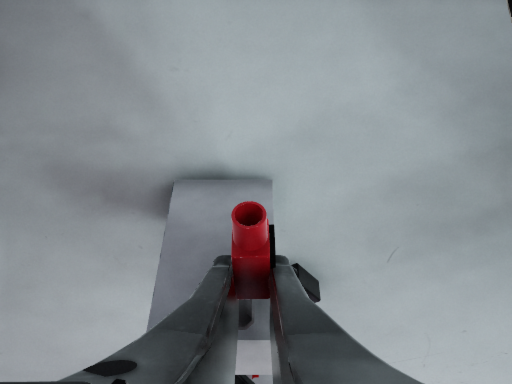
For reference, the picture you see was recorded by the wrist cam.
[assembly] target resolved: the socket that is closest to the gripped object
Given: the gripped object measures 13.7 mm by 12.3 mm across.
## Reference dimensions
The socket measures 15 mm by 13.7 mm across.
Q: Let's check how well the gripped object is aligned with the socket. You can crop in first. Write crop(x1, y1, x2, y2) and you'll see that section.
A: crop(160, 170, 360, 370)
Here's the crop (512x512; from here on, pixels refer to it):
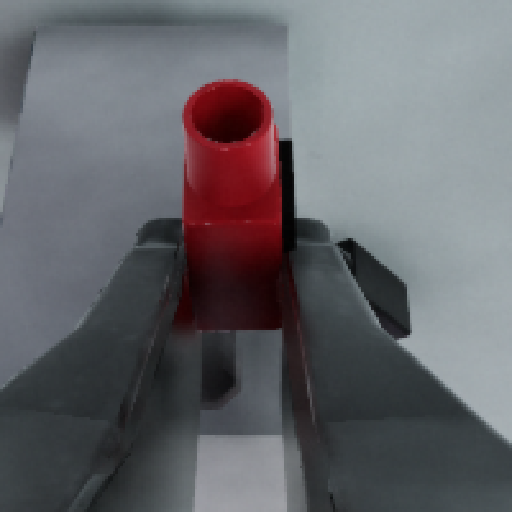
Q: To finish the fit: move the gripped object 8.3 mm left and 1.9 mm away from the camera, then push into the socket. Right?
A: Yes. It's already straight, so go ahead.
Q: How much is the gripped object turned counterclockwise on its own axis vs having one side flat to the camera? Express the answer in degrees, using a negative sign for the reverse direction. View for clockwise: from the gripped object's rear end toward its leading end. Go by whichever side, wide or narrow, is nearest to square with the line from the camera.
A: -2
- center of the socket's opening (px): (185, 349)
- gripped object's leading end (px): (245, 281)
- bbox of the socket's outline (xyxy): [130, 300, 236, 401]
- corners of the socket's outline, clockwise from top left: (138, 300), (236, 300), (234, 401), (130, 401)
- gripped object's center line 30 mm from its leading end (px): (236, 131)
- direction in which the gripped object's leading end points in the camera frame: [0.03, 0.66, 0.75]
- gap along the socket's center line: 19.9 mm
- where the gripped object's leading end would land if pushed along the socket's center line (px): (246, 357)
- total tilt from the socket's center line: 1°
